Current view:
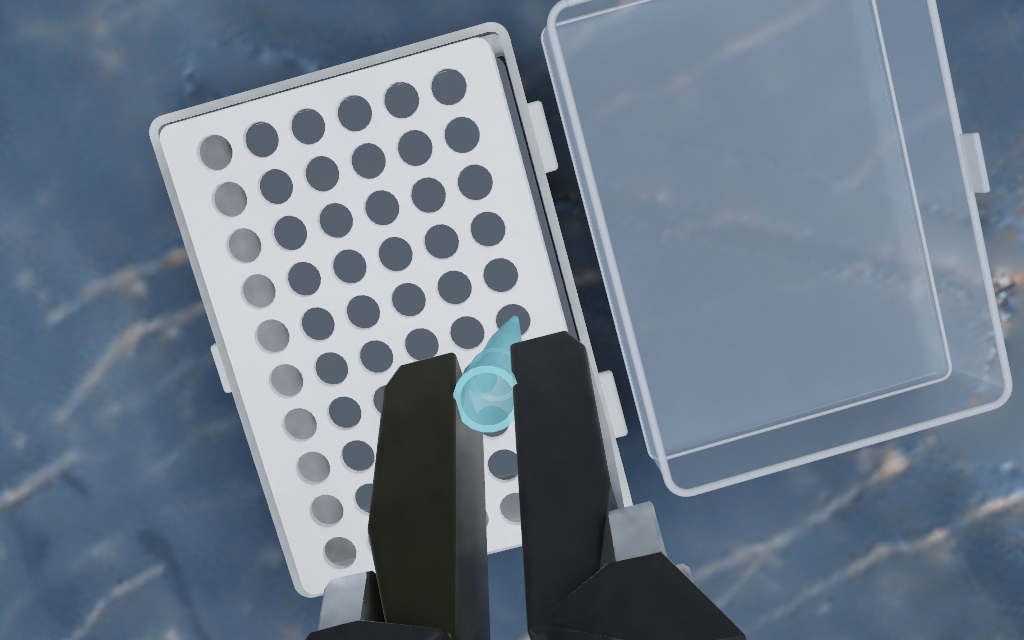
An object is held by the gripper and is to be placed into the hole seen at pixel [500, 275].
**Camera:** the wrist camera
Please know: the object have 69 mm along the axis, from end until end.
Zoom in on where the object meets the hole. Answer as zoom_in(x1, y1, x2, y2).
zoom_in(440, 210, 600, 370)
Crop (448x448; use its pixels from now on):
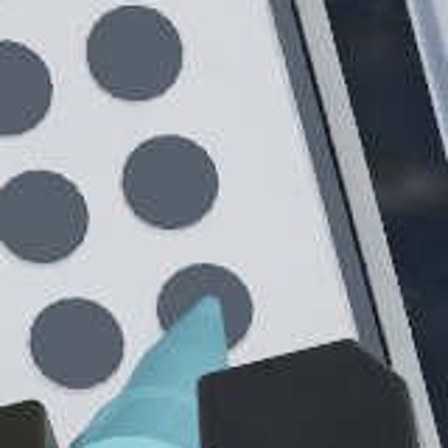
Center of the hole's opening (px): (169, 184)
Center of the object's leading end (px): (209, 306)
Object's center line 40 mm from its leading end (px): (171, 411)
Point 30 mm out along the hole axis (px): (150, 237)
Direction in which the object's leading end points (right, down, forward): [0.06, -0.15, 0.99]
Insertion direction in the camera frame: [0.03, -0.16, 0.99]

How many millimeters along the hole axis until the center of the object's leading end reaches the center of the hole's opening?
Hard to tell when looking along the axis: roughly 0 to 22 mm. A side view would settle it.
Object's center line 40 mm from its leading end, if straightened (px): (189, 417)
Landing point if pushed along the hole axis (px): (216, 268)

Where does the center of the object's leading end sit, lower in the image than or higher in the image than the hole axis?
Lower

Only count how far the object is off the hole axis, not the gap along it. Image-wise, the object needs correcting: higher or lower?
Higher

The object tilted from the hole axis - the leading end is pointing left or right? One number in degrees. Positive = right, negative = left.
1

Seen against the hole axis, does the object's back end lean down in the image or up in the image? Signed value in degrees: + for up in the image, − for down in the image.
1
